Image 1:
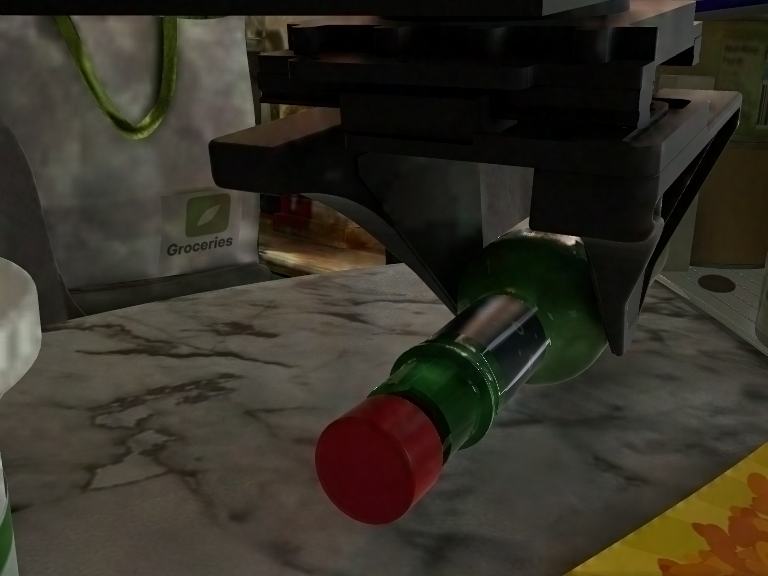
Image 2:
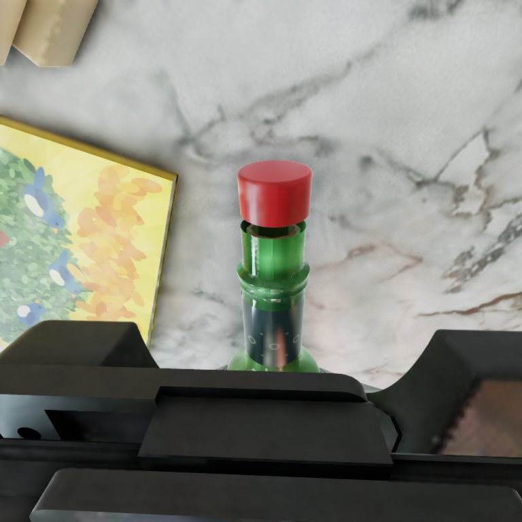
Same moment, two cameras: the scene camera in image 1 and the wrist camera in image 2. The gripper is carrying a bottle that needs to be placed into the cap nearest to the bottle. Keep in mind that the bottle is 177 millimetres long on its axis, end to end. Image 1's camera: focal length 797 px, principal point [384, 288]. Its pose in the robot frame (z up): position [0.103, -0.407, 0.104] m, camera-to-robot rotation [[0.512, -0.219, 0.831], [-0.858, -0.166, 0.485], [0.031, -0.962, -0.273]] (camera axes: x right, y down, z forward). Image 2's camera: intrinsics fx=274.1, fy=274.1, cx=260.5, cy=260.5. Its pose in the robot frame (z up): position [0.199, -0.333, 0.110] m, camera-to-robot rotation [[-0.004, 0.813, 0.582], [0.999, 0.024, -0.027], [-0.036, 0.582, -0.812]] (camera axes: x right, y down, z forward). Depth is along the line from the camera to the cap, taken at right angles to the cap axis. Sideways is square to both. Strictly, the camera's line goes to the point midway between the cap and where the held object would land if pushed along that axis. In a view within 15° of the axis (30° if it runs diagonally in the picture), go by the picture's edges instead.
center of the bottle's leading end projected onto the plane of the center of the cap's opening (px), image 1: [396, 437]
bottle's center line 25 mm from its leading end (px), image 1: [452, 385]
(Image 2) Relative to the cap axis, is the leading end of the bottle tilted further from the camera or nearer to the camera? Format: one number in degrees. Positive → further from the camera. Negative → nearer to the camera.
4
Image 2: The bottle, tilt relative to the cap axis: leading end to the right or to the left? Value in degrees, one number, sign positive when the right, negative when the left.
1
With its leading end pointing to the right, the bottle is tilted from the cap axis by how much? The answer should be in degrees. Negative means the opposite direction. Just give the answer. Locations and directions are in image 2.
1
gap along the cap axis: 3.9 mm
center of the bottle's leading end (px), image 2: [273, 224]
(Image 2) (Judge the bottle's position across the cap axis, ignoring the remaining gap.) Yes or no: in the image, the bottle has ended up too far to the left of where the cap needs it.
Yes
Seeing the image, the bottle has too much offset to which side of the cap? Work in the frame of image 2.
The left
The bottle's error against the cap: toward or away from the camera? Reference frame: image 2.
Toward
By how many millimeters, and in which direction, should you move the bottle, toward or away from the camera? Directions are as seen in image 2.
2.1 mm away from the camera
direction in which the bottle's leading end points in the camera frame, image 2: [-0.02, -0.85, -0.52]
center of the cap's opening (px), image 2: [274, 211]
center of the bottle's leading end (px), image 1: [404, 430]
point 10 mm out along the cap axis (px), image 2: [275, 236]
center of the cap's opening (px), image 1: [393, 445]
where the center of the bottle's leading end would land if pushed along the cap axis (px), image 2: [273, 213]
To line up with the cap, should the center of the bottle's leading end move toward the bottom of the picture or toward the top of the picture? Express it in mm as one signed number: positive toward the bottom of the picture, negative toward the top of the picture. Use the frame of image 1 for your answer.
1.0
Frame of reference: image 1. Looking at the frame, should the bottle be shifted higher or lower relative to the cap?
Lower
